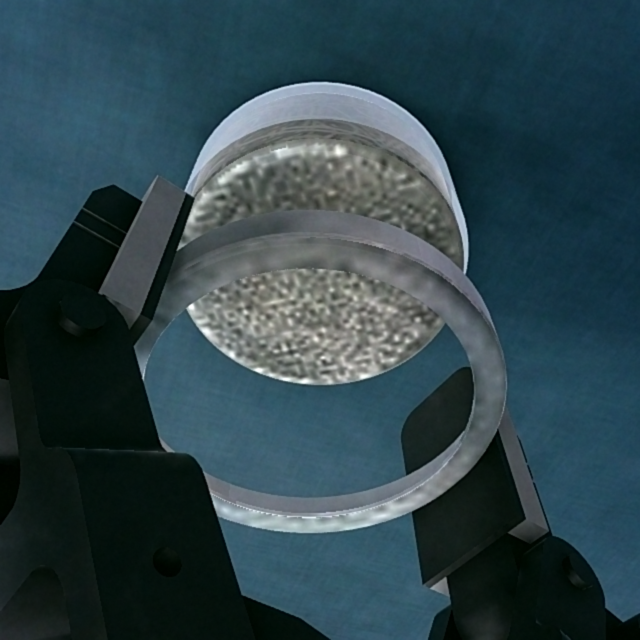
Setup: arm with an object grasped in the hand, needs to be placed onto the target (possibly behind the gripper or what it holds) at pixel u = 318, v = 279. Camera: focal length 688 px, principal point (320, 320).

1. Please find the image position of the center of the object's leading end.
(309, 378)
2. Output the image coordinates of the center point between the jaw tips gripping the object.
(310, 326)
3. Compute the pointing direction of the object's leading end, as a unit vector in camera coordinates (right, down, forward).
[-0.01, -0.58, 0.81]
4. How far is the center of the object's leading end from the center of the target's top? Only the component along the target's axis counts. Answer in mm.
24 mm
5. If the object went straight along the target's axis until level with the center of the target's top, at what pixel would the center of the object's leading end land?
(312, 296)
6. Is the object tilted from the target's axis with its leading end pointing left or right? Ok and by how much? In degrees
Left, 1.3°
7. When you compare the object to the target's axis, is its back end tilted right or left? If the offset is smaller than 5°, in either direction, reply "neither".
neither
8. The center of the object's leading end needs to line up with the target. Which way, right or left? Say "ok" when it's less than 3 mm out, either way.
ok
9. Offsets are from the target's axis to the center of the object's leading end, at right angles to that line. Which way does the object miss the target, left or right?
left
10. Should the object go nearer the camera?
Yes
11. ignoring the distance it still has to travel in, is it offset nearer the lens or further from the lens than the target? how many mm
further from the lens, 4 mm
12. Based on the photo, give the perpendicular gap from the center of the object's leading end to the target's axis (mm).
4 mm
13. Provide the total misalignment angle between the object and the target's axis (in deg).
1.4°
